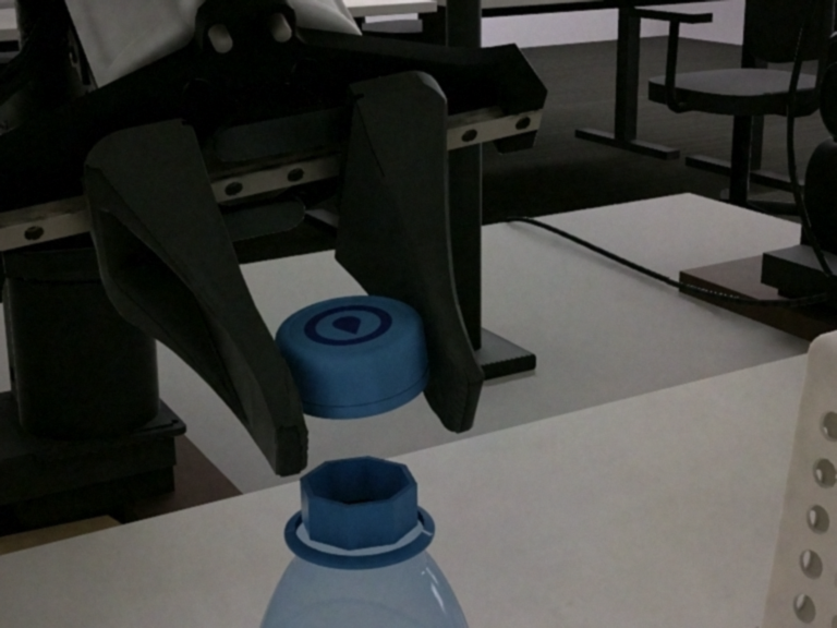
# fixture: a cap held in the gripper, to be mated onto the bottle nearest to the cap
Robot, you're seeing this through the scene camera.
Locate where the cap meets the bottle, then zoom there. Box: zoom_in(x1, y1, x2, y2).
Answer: zoom_in(170, 230, 510, 570)
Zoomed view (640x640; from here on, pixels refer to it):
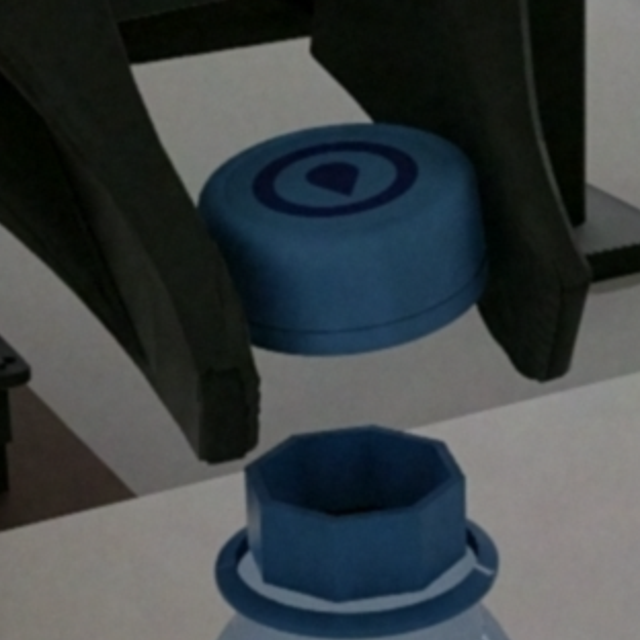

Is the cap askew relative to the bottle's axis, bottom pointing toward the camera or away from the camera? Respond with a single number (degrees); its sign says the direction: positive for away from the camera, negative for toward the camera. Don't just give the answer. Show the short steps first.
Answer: If it were straight, the cap would be seen about 69° from end-on
It's seen about 61° from end-on
Its top leans 69 - 61 = 8° toward the camera, so its bottom points away from the camera
Answer: +8

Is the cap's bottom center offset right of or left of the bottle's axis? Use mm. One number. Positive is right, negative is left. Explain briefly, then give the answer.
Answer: Bottom at (348, 285), bottle at (355, 471)
Gap along the axis ≈ 22.7 mm
Pushed straight on, it lands at (354, 470)
Its miss has a component of 0.3 px left
Scale that way ≈ 8.78 px/mm
Offset = 0.3 / 8.78 = 0.0 mm
Answer: 0.0

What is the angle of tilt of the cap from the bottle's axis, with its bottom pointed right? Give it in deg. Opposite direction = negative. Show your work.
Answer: Bottom at (348, 285)
10 mm back along its center line: (338, 205)
If it were straight, that would be at (345, 200)
The difference has a component of 7.1 px left
At about 9.13 px/mm, that's 7.1 / 9.13 = 0.8 mm
Its top leans asin(0.8 / 10) = 5° that way, so its bottom points right
Answer: +5
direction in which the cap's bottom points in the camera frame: [0.09, 0.90, 0.44]
